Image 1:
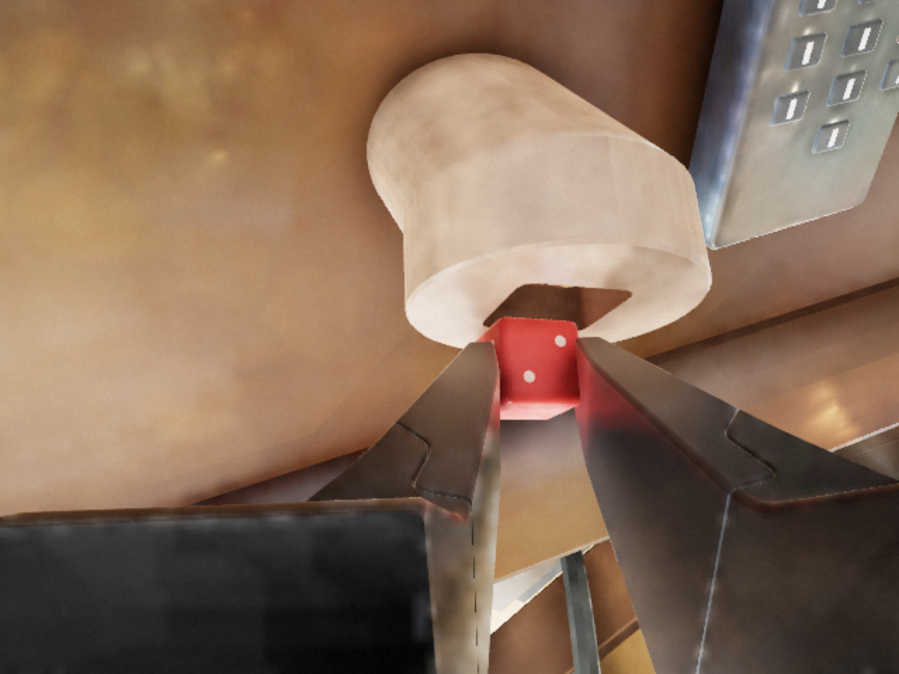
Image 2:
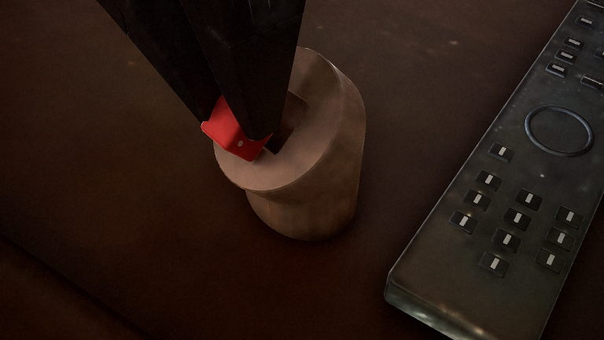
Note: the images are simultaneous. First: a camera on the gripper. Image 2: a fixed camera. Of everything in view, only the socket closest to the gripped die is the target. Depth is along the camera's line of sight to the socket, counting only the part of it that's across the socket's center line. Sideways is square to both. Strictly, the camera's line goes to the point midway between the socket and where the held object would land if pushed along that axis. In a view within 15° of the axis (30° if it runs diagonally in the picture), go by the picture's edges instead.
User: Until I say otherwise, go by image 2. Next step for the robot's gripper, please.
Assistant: Move the gripped die 7.8 mm up in the image and 2.7 mm closer to the camera. Then slide it straight in.

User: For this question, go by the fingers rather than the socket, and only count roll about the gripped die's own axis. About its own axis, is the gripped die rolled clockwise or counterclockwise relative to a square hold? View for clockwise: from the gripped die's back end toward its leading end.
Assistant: clockwise

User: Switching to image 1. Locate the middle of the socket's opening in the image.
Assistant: [554, 310]

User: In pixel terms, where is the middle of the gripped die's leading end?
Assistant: [522, 330]

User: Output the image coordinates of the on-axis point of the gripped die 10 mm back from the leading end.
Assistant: [527, 387]

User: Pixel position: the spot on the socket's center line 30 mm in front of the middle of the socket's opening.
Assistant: [574, 504]

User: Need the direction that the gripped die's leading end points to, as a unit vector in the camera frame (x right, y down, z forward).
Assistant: [-0.05, -0.95, 0.31]

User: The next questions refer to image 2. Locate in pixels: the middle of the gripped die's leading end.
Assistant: [252, 134]

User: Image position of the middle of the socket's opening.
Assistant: [273, 116]

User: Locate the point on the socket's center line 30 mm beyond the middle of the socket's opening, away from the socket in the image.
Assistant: [209, 76]

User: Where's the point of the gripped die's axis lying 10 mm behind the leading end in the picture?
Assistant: [232, 123]

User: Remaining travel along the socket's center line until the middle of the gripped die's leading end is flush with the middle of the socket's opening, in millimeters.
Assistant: 0.7 mm

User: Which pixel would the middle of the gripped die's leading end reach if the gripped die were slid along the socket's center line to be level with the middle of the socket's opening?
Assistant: [254, 135]

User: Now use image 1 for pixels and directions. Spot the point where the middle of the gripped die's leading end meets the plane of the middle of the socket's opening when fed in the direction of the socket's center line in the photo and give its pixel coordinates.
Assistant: [522, 326]

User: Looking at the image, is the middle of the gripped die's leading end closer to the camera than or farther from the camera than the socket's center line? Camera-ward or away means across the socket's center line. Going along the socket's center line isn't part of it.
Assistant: farther
